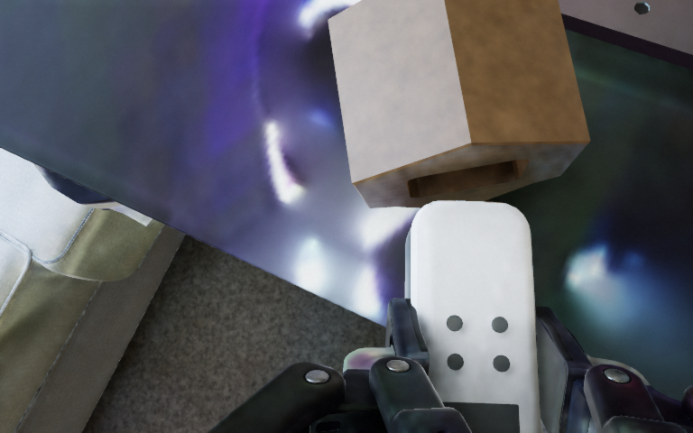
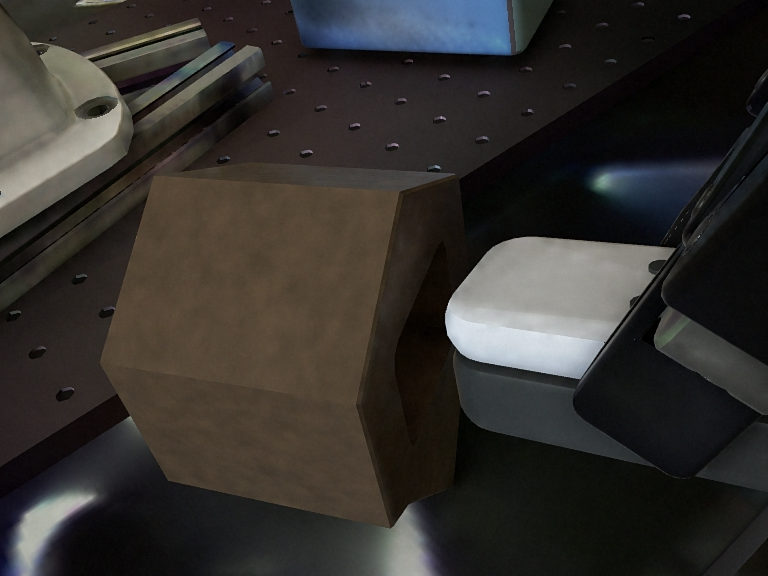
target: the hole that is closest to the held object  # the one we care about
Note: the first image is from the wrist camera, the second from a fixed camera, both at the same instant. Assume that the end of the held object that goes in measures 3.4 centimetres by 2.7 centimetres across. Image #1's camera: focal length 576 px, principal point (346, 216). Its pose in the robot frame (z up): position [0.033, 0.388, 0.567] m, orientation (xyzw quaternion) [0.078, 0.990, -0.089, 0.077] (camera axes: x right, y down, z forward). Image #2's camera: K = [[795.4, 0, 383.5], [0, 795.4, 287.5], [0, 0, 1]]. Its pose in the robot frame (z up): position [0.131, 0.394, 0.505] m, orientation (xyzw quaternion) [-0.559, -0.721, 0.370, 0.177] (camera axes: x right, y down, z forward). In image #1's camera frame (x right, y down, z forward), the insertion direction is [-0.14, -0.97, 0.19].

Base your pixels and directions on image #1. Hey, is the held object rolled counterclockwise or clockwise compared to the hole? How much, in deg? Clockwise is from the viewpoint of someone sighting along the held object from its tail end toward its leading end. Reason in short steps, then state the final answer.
Across its leading end, its midline runs from (421, 209) to (505, 212)
Matched to the hole, that would run from (421, 211) to (507, 210)
So it's rolled about 9° clockwise
=> Clockwise, 9 degrees

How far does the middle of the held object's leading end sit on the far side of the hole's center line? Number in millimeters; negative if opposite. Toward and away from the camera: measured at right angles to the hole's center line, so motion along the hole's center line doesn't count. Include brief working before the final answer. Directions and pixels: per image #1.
Image #1: leading end at (463, 211), hole at (465, 180)
Image #2: leading end at (473, 324), hole at (428, 341)
Let g be the gap along the axis, d the offset away from image #1's camera, and s the offset to the right in image #1
s ≈ -2.3 mm
In image #1 it looks 9.3 mm out along the axis: 0.98 g + 0.22 d = 9.3
In image #2 it looks -4.5 mm across the axis (down is positive): 0.61 d - 0.79 s = -4.5
Solving: g = 11.8 mm, d = -10.4 mm
=> -10.4

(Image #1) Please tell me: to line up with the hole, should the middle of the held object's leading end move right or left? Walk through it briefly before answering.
Leading end at (463, 211), hole at (465, 180)
Gap along the axis ≈ 11.8 mm
Pushed straight in, it lands at (457, 174)
Its miss has a component of 7.3 px left
Scale that way ≈ 3.2 px/mm
Offset = 7.3 / 3.2 = 2.3 mm
=> Right

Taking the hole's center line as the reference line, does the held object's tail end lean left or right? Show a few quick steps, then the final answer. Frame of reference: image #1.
Leading end at (463, 211)
50 mm back along its center line: (468, 380)
If it were straight, that would be at (494, 377)
The difference has a component of 25.5 px left
At about 3.55 px/mm, that's 25.5 / 3.55 = 7.2 mm
Its tail end leans asin(7.2 / 50) = 8° that way, so its leading end points right
=> Left

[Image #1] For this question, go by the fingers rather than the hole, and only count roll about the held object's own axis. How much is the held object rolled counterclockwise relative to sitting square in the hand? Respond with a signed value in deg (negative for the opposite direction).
0

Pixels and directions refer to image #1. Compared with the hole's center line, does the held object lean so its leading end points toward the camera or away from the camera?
Away
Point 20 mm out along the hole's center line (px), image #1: (476, 239)
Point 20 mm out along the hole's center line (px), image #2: (519, 353)
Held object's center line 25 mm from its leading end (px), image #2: (595, 342)
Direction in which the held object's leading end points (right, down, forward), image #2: [-0.85, -0.11, 0.51]
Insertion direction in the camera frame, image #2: [-0.94, -0.10, 0.33]
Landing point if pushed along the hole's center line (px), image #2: (418, 318)

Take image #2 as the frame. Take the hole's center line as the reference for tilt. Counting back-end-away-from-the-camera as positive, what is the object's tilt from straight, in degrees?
-11 degrees

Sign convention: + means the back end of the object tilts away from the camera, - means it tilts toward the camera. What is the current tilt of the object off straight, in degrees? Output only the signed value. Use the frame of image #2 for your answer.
-11

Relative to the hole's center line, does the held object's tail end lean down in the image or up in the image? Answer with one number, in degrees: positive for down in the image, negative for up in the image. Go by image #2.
2
